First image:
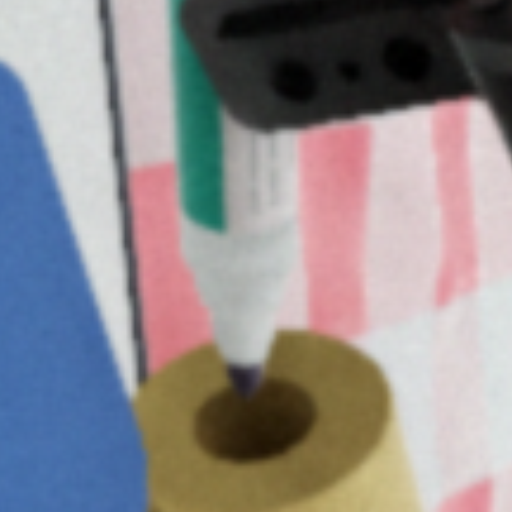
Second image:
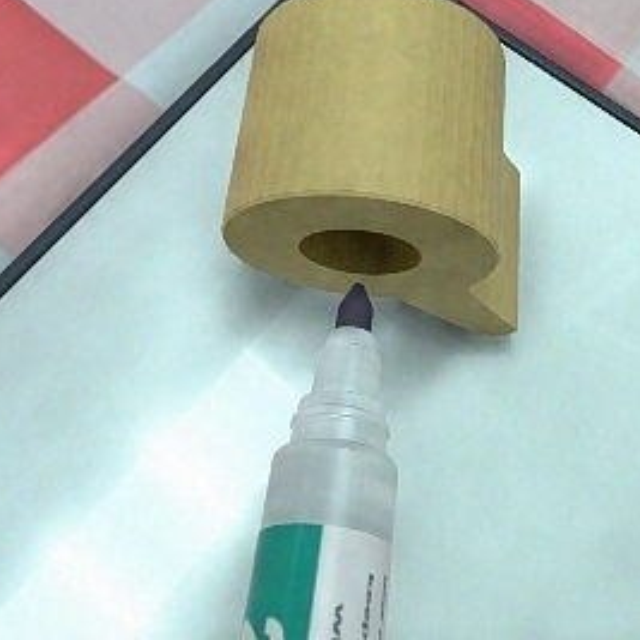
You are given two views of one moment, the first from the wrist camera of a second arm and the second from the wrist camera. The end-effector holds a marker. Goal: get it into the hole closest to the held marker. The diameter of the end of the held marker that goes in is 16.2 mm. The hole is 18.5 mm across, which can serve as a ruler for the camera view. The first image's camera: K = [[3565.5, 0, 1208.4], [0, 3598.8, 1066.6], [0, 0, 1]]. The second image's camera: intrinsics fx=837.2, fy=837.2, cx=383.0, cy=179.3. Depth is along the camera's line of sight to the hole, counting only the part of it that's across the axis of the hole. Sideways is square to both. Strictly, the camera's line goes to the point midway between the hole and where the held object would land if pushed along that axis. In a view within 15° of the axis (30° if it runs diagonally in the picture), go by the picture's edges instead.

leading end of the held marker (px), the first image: [245, 396]
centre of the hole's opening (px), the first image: [254, 419]
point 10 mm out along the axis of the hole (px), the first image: [238, 367]
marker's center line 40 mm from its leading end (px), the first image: [236, 174]
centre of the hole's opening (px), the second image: [359, 253]
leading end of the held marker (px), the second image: [359, 284]
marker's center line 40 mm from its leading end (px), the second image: [320, 578]
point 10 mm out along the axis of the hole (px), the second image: [353, 318]
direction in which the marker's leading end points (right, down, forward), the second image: [0.09, -0.79, 0.61]
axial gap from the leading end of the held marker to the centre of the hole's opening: 5 mm
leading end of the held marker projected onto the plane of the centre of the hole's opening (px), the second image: [362, 254]
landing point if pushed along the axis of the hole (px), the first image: [253, 421]
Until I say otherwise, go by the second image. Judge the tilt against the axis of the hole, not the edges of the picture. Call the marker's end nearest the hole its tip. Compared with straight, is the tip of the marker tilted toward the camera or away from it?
The tip is tilted 12° away from the camera.
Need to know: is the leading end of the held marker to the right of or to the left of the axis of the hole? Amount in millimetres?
0 mm
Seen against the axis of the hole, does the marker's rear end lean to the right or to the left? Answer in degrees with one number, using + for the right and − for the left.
-1
